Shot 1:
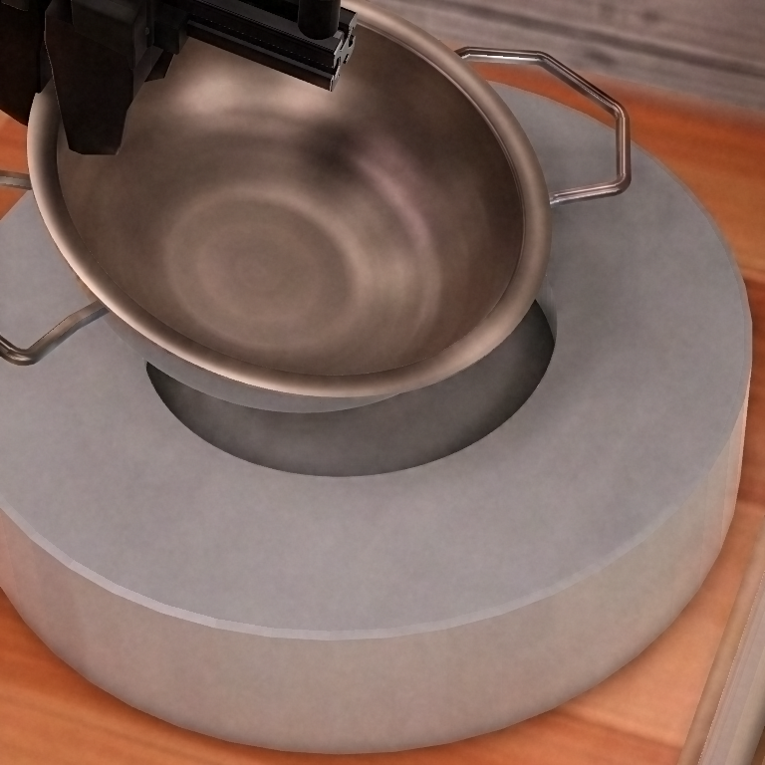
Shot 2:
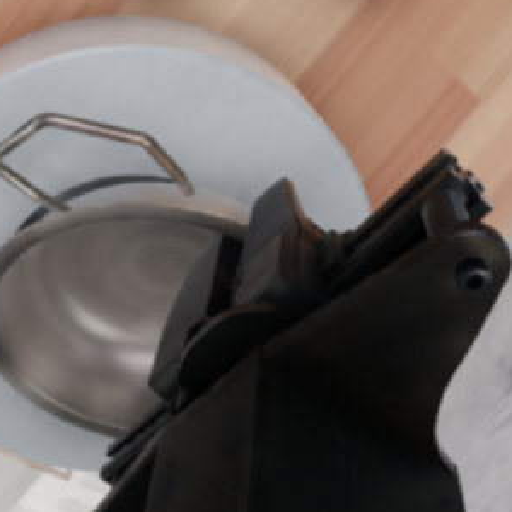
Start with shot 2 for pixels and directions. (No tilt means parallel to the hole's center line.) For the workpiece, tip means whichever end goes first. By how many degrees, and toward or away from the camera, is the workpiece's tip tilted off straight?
13 degrees, toward the camera.
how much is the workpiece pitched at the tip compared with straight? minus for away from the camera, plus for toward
+13°
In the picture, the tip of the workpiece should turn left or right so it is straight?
left
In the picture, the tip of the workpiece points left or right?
right
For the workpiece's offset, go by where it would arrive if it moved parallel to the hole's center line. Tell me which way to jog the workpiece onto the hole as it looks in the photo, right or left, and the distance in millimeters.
Left, 11.7 millimeters
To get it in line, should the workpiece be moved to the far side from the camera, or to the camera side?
To the far side from the camera, 12.8 mm.
